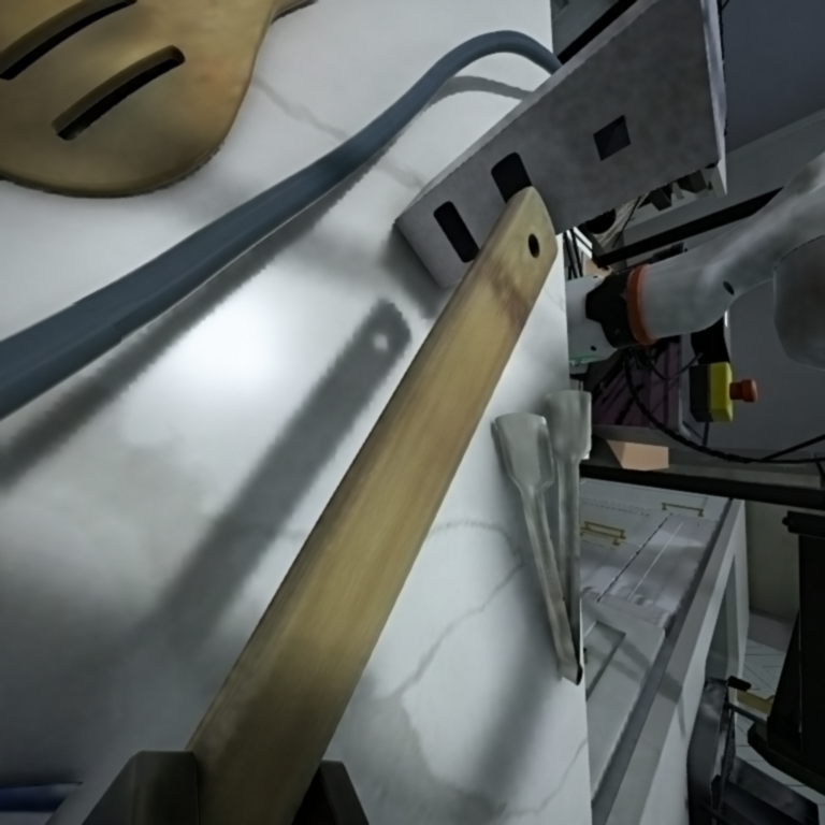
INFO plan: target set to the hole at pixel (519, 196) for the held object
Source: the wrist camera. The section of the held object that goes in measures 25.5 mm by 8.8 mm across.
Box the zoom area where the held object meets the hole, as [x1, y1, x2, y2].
[370, 40, 760, 430]
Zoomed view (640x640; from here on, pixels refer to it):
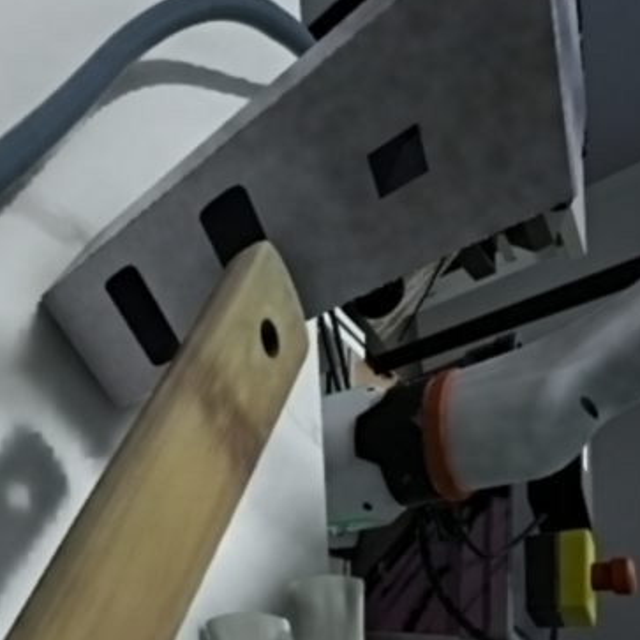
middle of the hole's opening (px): (245,256)
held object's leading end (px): (276,294)
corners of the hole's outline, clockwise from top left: (195,212), (241,178), (292,299), (248,321)
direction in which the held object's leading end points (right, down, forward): [0.45, -0.79, 0.41]
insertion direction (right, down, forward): [0.46, -0.79, 0.41]
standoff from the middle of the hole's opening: 19.2 mm
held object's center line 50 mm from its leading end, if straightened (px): (192,447)
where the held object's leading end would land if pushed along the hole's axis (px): (300,249)

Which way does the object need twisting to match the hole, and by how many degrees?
Counterclockwise, 1.6°

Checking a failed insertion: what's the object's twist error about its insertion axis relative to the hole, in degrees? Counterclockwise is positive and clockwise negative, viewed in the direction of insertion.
-1.6°

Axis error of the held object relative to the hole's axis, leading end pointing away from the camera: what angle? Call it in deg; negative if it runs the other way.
-0.1

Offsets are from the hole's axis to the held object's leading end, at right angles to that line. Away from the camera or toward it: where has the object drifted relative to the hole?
Toward it

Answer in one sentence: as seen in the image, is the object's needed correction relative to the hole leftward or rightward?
Its needed correction is leftward.

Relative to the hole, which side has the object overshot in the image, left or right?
Right
